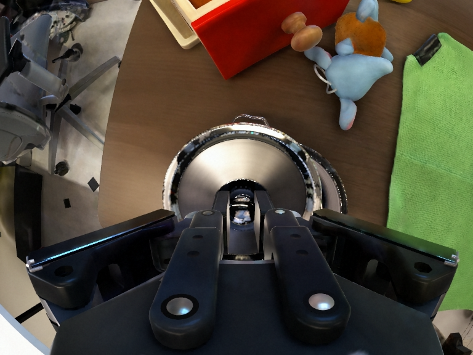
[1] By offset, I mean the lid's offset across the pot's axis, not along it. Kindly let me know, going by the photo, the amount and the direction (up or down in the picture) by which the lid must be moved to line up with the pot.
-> Down, 10 mm
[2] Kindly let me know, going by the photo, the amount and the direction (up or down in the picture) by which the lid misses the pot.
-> Up, 10 mm
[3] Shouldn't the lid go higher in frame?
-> No
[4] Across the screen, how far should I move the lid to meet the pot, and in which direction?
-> 22 mm to the right
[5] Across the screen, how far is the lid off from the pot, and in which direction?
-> 22 mm to the left
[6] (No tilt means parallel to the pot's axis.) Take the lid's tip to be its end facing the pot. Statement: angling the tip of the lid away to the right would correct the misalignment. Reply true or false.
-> true
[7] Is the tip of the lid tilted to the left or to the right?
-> The tip is tilted to the left.
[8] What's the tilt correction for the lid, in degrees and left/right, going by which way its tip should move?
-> 7° right
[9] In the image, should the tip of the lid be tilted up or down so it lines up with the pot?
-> down
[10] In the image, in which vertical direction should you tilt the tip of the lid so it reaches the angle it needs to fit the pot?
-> Down
